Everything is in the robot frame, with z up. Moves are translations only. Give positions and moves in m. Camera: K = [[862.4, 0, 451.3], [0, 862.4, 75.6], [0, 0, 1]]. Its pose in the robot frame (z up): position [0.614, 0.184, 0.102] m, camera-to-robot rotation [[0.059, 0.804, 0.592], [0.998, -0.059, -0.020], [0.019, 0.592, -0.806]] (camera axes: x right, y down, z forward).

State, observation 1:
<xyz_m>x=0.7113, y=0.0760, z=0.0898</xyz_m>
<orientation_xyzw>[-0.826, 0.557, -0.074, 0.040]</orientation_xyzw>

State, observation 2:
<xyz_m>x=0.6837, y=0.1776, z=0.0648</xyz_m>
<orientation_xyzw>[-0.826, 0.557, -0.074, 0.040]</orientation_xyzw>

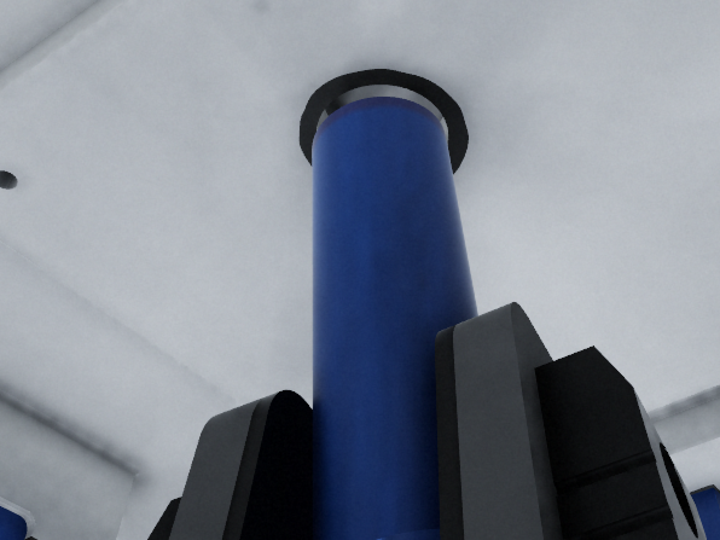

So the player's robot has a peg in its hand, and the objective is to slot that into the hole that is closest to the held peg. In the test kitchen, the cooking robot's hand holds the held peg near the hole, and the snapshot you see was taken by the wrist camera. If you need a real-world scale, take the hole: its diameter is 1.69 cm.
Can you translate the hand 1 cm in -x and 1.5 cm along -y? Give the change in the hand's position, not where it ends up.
x=-0.0100, y=-0.0150, z=0.0000

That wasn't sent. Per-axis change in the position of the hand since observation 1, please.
x=-0.0276, y=0.1016, z=-0.0250

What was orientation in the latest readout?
[-0.826, 0.557, -0.074, 0.040]

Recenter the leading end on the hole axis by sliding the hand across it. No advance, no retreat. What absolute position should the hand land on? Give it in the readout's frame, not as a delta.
x=0.6879, y=0.1772, z=0.0648
